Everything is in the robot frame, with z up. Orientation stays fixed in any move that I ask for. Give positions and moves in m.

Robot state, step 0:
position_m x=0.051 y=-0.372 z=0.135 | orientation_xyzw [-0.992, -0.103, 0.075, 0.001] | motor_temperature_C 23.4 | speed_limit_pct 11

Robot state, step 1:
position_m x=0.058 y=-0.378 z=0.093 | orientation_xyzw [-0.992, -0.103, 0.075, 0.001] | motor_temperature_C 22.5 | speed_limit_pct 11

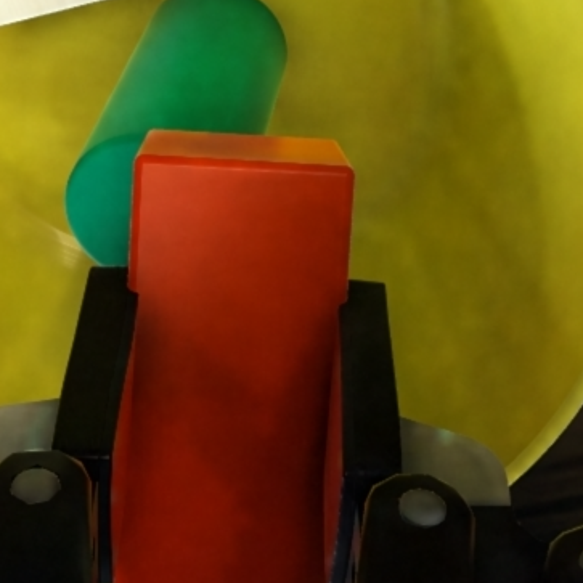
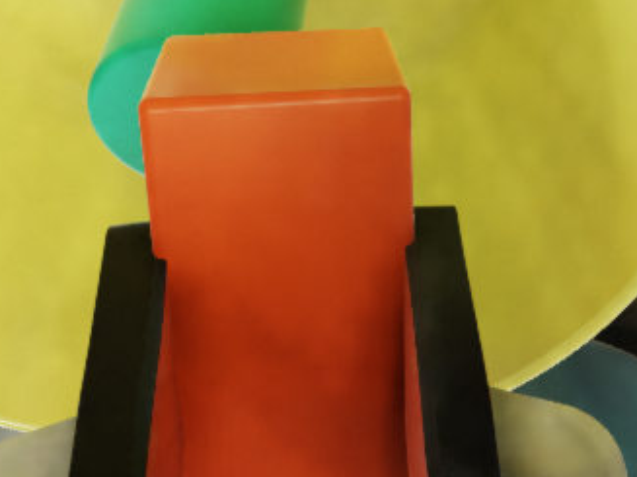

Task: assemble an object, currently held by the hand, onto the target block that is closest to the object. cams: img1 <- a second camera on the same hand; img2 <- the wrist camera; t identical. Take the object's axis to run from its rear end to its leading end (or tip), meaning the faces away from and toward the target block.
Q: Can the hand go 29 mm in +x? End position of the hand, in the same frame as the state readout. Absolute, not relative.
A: x=0.087 y=-0.378 z=0.093
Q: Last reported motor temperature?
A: 22.5 C
